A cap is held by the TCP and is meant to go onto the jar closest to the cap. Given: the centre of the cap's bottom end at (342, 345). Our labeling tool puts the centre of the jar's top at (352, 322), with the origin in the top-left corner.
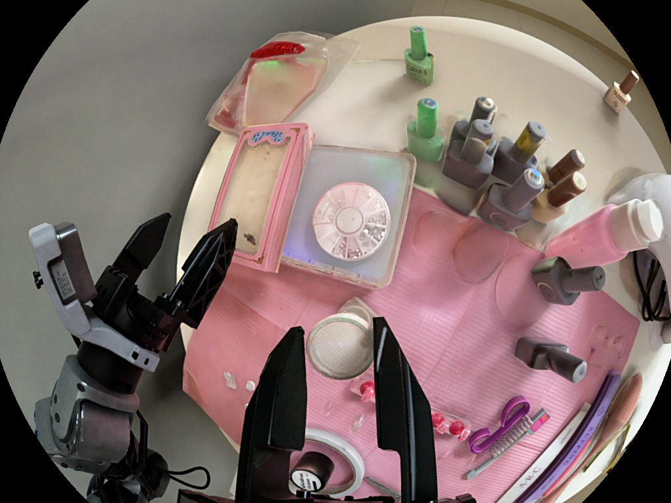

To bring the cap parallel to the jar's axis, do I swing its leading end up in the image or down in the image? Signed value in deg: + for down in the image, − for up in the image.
2

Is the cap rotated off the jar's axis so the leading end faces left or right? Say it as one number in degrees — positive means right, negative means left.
-5

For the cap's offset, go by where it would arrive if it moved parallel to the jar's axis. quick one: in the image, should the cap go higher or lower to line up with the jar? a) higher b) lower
b

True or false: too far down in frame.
False

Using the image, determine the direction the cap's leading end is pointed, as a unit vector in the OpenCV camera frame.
[0.19, 0.09, 0.98]

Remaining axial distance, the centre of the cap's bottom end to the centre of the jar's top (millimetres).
Can't tell exactly from nearly end-on: probably 64 to 84 mm. A side view would settle it.

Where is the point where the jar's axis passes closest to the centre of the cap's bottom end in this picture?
(316, 346)

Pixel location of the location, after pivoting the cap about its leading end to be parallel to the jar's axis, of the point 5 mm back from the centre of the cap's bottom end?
(339, 348)

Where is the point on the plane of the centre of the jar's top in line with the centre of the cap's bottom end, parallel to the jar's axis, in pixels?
(368, 320)
